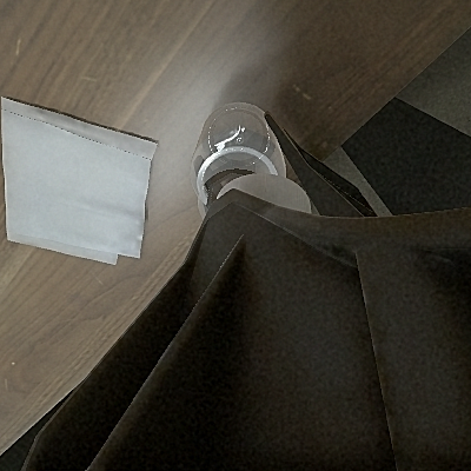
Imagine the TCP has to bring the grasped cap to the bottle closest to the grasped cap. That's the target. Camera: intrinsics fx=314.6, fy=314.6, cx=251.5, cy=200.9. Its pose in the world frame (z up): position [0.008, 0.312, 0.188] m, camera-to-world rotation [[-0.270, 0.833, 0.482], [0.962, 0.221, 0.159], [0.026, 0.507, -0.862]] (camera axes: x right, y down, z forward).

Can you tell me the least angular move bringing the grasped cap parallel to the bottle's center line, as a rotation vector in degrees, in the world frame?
[-1, -15, 0]
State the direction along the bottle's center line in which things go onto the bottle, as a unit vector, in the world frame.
[0.00, 0.00, -1.00]
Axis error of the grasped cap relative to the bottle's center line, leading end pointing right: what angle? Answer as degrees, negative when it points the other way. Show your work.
Leading end at (262, 209)
10 mm back along its center line: (261, 229)
If it were straight, that would be at (264, 223)
The difference has a component of 2.5 px left
At about 2.73 px/mm, that's 2.5 / 2.73 = 0.9 mm
Its back end leans asin(0.9 / 10) = 5° that way, so its leading end points right
Answer: 5
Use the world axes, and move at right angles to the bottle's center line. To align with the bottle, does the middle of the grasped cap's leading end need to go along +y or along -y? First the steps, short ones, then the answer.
Move right ≈ -10.0 mm, along [-0.30, 0.95, 0.00]
Move to the far side ≈ 0.0 mm, along [0.95, 0.30, 0.00]
y: -10.0 × 0.95 + 0.0 × 0.3 = -9.5 mm
Answer: -y
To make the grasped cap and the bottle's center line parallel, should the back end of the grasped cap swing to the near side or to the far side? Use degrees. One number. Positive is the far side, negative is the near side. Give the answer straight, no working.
-14
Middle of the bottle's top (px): (237, 201)
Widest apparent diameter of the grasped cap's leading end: 95 px
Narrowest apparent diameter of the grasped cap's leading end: 66 px
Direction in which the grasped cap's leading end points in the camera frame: [0.06, -0.70, 0.71]
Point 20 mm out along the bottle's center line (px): (236, 229)
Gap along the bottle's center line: 7.1 mm
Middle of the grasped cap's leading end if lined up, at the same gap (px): (237, 210)
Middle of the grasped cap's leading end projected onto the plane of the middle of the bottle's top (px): (261, 200)
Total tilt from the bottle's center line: 15°
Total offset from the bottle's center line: 10.0 mm
